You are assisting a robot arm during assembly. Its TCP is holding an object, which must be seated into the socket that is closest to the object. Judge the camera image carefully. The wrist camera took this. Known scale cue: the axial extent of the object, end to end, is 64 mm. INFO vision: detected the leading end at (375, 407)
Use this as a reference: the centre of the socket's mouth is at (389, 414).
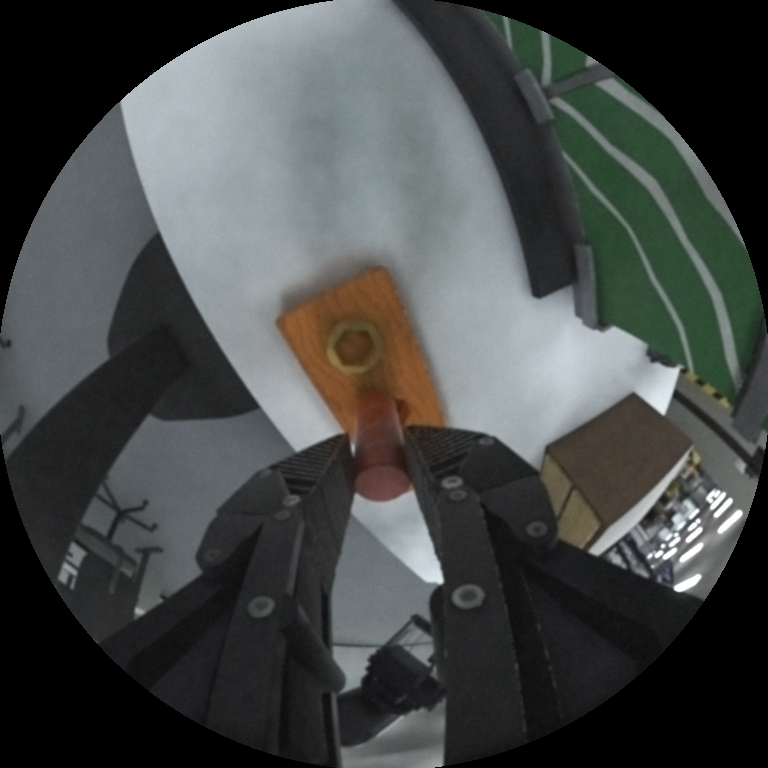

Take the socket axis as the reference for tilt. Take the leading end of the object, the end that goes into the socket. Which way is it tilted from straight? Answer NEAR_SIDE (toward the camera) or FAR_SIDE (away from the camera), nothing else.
FAR_SIDE
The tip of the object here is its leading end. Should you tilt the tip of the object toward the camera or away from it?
toward
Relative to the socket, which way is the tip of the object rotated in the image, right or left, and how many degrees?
Right, 4 degrees
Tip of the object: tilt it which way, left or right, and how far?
4° to the left
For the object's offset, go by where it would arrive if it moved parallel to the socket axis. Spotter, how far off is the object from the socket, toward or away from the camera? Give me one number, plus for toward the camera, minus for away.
+12.4 mm
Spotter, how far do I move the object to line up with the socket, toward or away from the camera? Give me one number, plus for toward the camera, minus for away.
-12.4 mm
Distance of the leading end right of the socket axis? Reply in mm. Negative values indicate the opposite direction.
-7.5
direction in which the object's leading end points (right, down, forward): [-0.07, -0.42, 0.90]
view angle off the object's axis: 30°
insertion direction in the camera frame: [-0.17, -0.49, 0.85]
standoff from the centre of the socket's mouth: 6.1 mm
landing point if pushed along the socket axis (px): (374, 402)
